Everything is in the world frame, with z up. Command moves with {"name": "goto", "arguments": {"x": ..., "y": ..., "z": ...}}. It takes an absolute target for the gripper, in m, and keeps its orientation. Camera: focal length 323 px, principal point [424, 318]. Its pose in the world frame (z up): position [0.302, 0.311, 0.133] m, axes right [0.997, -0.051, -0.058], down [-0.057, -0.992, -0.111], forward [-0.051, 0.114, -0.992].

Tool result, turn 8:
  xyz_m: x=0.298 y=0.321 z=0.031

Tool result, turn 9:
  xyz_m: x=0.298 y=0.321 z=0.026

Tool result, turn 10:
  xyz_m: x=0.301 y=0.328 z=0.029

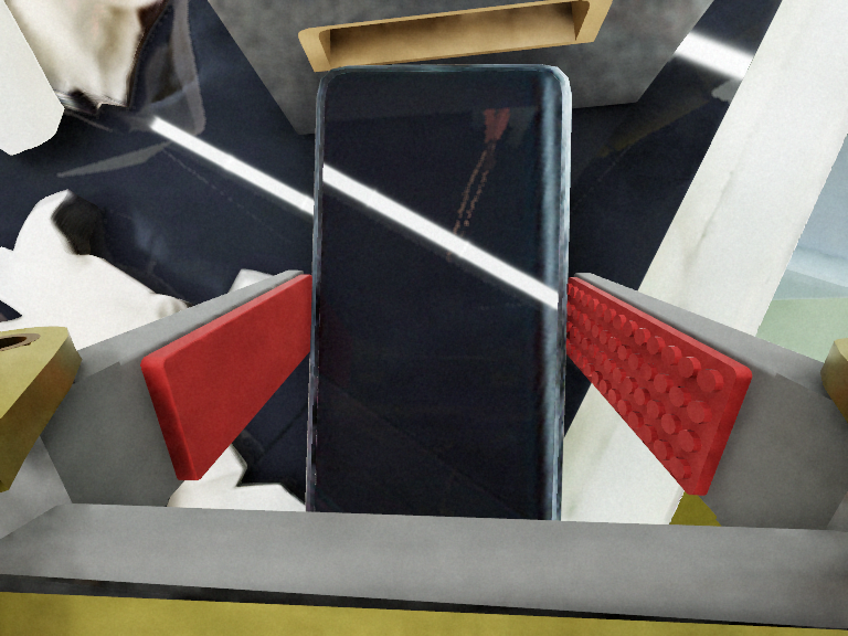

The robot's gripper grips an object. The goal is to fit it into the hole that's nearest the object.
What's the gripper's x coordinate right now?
0.301
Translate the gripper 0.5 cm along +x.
{"name": "goto", "arguments": {"x": 0.306, "y": 0.328, "z": 0.029}}
